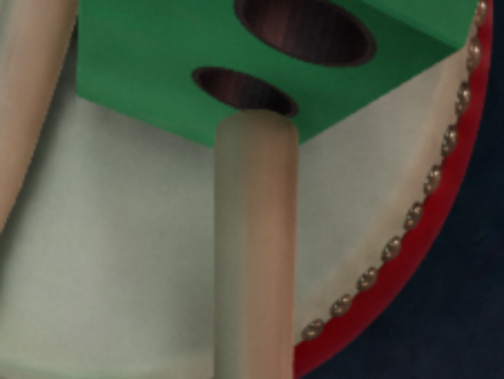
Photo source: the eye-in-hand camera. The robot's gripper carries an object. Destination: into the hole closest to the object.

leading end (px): (256, 118)
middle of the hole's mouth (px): (245, 94)
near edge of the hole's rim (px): (249, 77)
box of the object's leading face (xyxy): [218, 104, 295, 131]
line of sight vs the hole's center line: 73°
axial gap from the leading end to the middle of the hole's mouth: 4 mm
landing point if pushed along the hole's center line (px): (263, 93)

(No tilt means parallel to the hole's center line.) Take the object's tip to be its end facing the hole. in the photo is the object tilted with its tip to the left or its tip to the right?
left

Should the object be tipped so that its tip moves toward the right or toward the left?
Its tip should move toward the right.

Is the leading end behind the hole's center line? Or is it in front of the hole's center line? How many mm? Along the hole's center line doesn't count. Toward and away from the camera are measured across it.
4 mm in front

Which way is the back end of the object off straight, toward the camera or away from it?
Toward the camera, by 3°.
